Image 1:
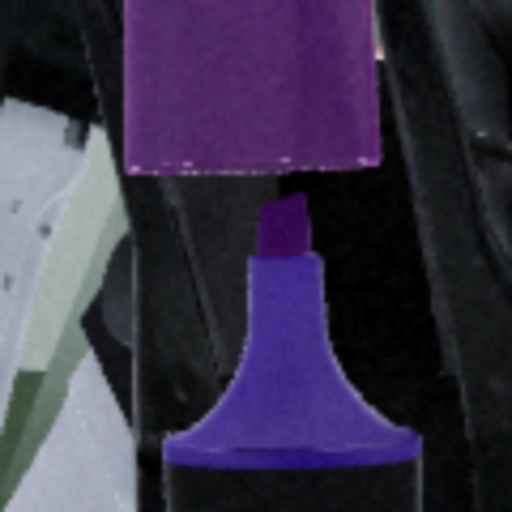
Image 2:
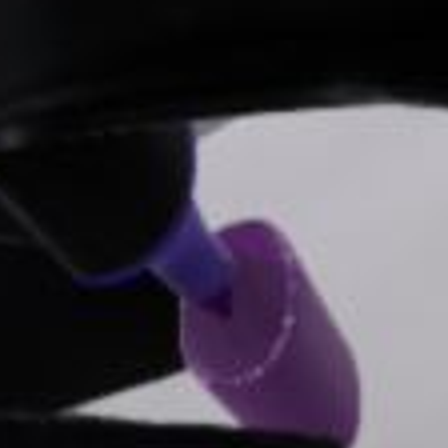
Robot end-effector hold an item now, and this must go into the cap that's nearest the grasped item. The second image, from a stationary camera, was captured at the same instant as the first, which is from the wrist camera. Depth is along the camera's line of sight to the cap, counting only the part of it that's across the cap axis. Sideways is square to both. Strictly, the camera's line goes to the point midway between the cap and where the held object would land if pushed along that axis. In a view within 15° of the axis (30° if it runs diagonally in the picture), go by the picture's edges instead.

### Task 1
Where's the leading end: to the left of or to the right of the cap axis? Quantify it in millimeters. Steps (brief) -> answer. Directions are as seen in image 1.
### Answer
Leading end at (283, 192), cap at (253, 166)
Gap along the axis ≈ 2.9 mm
Pushed straight in, it lands at (282, 165)
Its miss has a component of 29.5 px right
Scale that way ≈ 9.53 px/mm
Offset = 29.5 / 9.53 = 3.1 mm
Answer: Right, 3.1 mm
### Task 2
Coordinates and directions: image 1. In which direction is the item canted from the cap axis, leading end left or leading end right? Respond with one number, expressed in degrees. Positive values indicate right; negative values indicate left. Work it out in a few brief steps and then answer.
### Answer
Leading end at (283, 192)
30 mm back along its center line: (293, 474)
If it were straight, that would be at (291, 476)
The difference has a component of 1.5 px right
At about 9.36 px/mm, that's 1.5 / 9.36 = 0.2 mm
Its tail end leans asin(0.2 / 30) = 0° that way
Answer: 0
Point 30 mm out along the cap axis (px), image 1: (262, 450)
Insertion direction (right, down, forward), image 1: [-0.03, -0.99, -0.12]
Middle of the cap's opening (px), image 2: (235, 297)
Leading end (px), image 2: (228, 305)
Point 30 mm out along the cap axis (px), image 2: (132, 155)
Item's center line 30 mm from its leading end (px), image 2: (110, 162)
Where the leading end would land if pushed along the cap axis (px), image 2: (237, 316)
